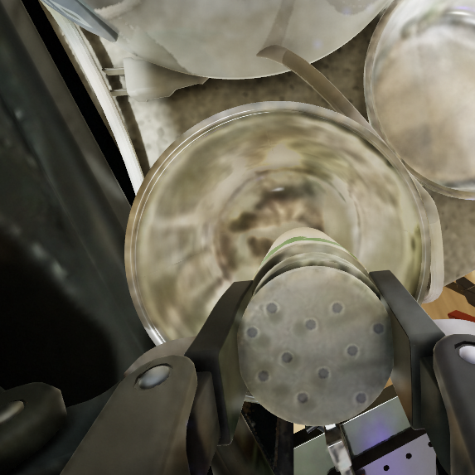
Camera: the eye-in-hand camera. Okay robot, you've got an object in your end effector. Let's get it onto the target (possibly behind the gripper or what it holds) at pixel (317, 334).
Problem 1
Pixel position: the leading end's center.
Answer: [315, 339]
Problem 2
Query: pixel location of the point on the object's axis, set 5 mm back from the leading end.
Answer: [315, 349]
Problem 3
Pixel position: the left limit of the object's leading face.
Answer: [241, 352]
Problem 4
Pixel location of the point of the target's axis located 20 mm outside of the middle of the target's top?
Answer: [327, 384]
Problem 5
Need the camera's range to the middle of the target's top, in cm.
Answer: 7.7 cm
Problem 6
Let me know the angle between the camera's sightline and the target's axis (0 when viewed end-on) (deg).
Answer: 27
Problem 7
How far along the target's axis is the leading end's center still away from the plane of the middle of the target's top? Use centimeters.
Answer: 0.27 cm
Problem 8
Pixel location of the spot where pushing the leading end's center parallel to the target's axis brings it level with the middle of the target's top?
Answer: [314, 334]
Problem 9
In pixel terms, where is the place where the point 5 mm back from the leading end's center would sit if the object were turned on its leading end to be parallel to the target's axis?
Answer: [317, 349]
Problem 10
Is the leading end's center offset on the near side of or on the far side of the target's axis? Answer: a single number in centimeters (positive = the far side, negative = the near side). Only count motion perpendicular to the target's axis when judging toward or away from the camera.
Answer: -0.03
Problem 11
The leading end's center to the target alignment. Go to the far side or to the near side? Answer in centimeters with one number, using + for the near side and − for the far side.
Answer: -0.03
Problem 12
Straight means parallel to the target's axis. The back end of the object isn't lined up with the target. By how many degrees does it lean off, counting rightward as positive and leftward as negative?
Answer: -3°
